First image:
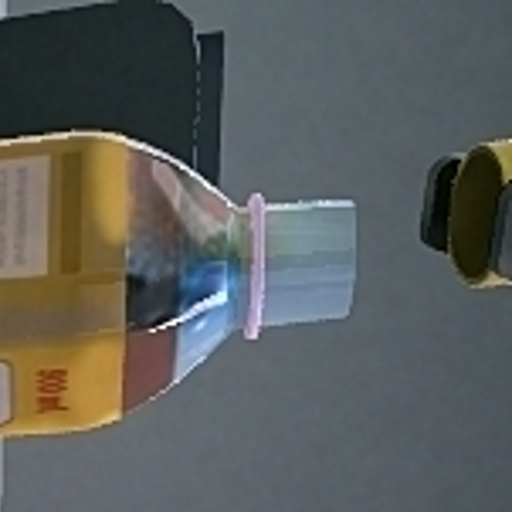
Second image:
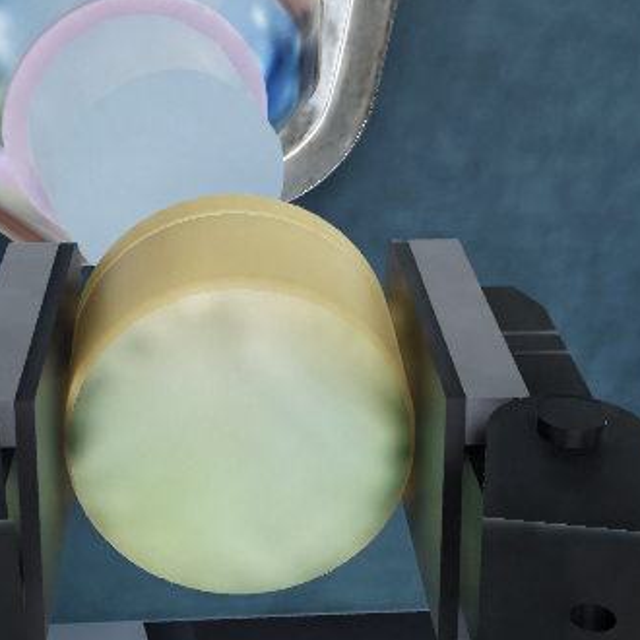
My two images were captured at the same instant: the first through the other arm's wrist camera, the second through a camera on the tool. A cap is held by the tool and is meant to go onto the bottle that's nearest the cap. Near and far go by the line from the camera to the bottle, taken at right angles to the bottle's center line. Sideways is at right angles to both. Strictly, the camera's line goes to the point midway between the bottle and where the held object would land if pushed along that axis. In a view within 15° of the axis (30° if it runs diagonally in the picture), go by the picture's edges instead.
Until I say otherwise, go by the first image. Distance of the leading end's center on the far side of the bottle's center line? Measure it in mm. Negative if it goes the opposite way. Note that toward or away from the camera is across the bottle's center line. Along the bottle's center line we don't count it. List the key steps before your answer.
The first image: leading end at (476, 216), bottle at (348, 258)
The second image: leading end at (232, 340), bottle at (170, 181)
Let g be the gap along the axis, d the offset away from the first image's camera, and s the offset downward in the first image
s ≈ -7.2 mm
In the first image it looks 25.3 mm out along the axis: 0.99 g - 0.11 d = 25.3
In the second image it looks -2.2 mm across the axis (right is positive): -0.8 d + 0.6 s = -2.2
Solving: g = 25.3 mm, d = -2.6 mm
=> -2.6
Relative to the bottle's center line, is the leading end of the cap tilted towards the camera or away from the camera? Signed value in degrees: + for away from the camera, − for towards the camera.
-13
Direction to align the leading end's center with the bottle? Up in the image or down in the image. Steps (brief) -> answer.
Leading end at (476, 216), bottle at (348, 258)
Gap along the axis ≈ 25.1 mm
Pushed straight on, it lands at (351, 226)
Its miss has a component of 31.4 px up in the image
Scale that way ≈ 4.36 px/mm
Offset = 31.4 / 4.36 = 7.2 mm
=> down
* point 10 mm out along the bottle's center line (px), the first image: (397, 254)
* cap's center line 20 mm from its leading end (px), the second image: (237, 441)
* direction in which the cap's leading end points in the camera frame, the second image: [0.00, -0.29, 0.96]
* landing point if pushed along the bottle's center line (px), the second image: (181, 240)
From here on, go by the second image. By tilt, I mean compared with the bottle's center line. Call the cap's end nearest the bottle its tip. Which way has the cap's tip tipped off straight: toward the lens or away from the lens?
Away from the lens, by 7°.
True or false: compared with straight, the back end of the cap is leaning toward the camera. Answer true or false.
true
